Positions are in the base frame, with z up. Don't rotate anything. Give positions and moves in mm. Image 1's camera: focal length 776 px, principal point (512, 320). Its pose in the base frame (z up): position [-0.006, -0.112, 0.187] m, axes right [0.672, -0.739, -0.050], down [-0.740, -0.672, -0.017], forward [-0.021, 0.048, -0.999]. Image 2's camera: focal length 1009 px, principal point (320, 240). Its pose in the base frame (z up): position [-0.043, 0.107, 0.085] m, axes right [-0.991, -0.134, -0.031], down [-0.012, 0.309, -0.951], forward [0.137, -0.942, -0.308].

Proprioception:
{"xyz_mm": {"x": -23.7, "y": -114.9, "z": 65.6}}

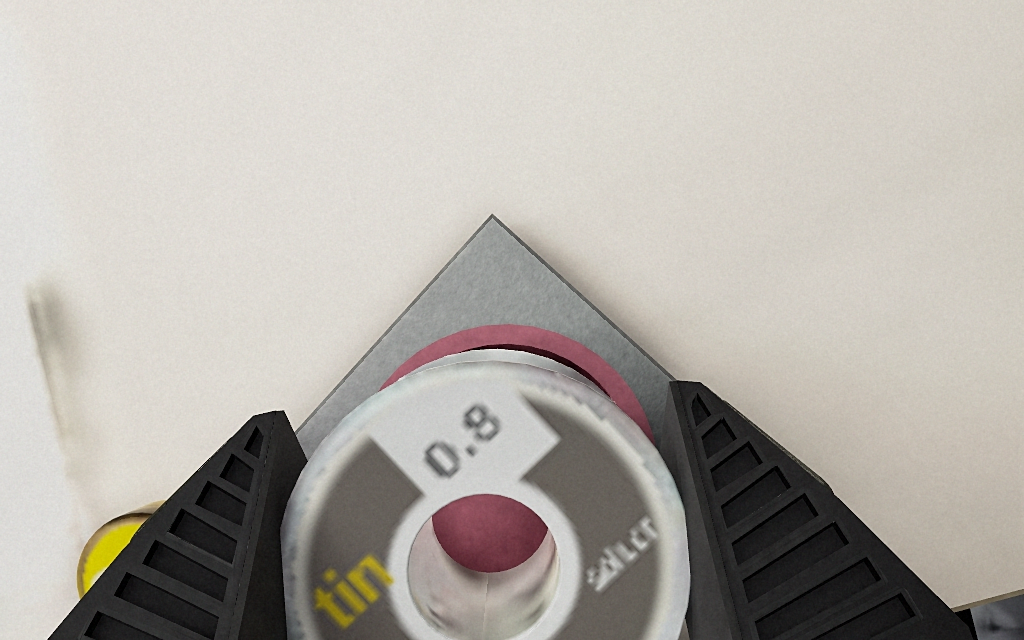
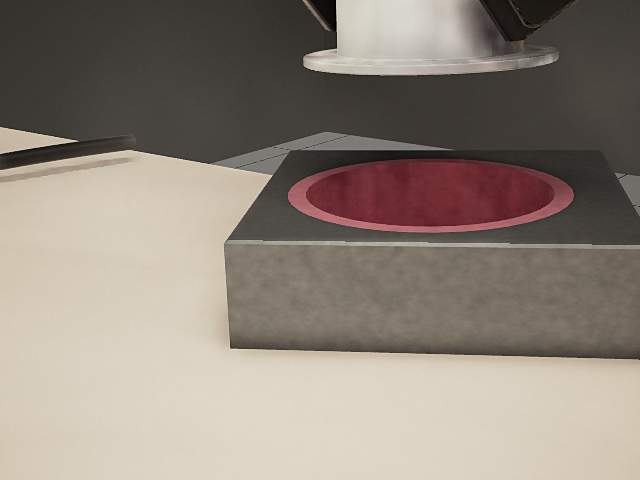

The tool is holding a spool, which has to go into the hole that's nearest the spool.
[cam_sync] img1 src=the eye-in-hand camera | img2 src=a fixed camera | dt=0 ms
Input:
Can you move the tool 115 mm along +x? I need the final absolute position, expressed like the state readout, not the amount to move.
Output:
{"x": 91.3, "y": -114.9, "z": 65.6}

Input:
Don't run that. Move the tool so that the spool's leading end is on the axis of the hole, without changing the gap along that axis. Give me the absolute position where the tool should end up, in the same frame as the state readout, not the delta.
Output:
{"x": -23.6, "y": -115.1, "z": 65.6}
